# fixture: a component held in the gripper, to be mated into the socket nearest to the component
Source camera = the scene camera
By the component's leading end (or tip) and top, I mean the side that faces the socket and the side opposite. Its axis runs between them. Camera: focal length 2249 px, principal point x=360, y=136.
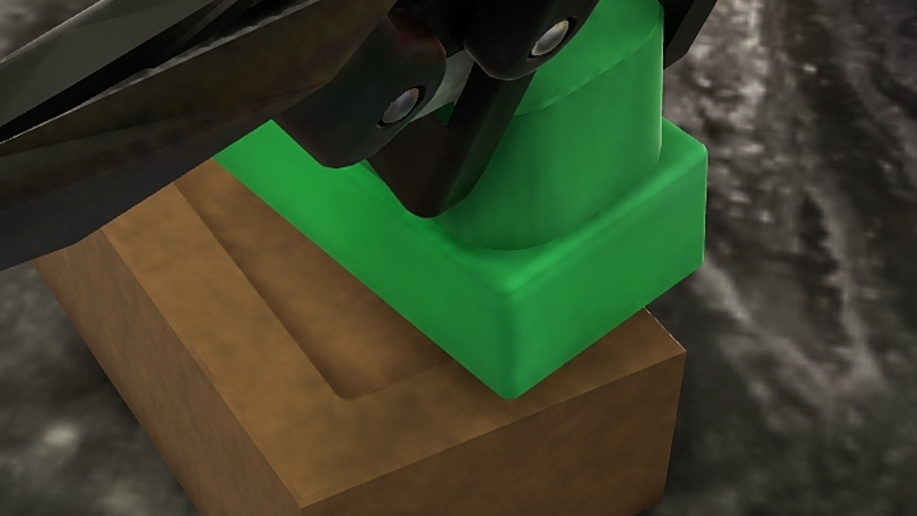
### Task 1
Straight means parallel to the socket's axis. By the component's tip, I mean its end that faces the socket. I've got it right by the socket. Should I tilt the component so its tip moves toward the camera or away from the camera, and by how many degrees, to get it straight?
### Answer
Tip toward the camera, 4°
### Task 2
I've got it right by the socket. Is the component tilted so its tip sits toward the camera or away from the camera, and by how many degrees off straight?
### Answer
Tip away from the camera, 4°
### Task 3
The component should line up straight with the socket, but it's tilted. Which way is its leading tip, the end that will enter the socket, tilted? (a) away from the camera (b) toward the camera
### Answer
a
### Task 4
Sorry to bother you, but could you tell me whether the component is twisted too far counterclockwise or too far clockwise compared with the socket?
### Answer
Counterclockwise
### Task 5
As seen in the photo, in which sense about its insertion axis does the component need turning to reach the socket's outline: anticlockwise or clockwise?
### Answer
clockwise
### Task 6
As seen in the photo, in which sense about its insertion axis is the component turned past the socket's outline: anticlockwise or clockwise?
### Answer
anticlockwise
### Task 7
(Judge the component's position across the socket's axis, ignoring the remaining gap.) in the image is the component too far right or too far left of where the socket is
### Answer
too far right
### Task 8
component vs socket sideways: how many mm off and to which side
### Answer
12 mm, right
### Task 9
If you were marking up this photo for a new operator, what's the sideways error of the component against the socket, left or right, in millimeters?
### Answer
Right, 12 mm
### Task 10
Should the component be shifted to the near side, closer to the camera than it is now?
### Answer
No
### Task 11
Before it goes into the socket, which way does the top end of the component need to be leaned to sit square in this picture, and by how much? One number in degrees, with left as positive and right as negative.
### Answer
-6°
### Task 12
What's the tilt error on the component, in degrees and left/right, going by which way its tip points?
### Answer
6° right
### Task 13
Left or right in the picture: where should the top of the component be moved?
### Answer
Right
